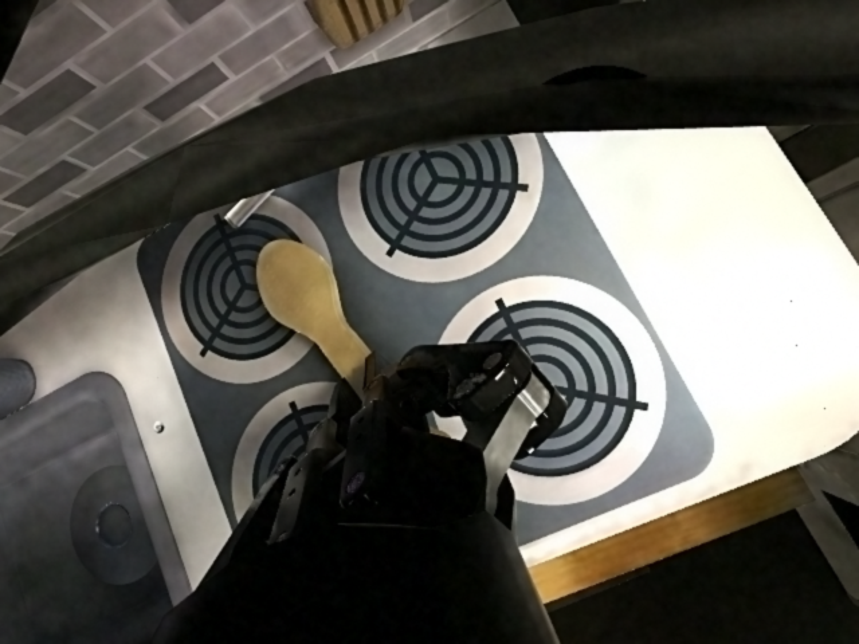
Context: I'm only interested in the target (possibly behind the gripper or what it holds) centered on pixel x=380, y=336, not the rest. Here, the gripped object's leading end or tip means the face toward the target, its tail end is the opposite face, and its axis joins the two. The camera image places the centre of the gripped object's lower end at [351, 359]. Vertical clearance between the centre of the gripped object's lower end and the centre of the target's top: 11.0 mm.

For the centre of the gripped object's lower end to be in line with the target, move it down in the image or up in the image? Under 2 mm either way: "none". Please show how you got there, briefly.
Leading end at [351, 359], target at [380, 336]
Gap along the axis ≈ 11.0 mm
Pushed straight on, it lands at [358, 359]
Its miss has a component of 22.5 px down in the image
Scale that way ≈ 1.77 px/mm
Offset = 22.5 / 1.77 = 12.7 mm
Final answer: Up
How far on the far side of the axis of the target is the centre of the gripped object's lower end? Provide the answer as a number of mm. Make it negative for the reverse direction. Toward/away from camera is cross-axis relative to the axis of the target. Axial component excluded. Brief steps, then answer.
Leading end at [351, 359], target at [380, 336]
Gap along the axis ≈ 11.0 mm
Pushed straight on, it lands at [358, 359]
Its miss has a component of 21.4 px away from the camera
Scale that way ≈ 1.69 px/mm
Offset = 21.4 / 1.69 = 12.7 mm
Final answer: +12.7
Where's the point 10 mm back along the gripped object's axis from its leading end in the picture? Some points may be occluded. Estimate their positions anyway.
[343, 360]
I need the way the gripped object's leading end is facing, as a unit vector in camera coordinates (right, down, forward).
[0.18, 0.06, 0.98]
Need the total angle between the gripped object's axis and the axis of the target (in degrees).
1
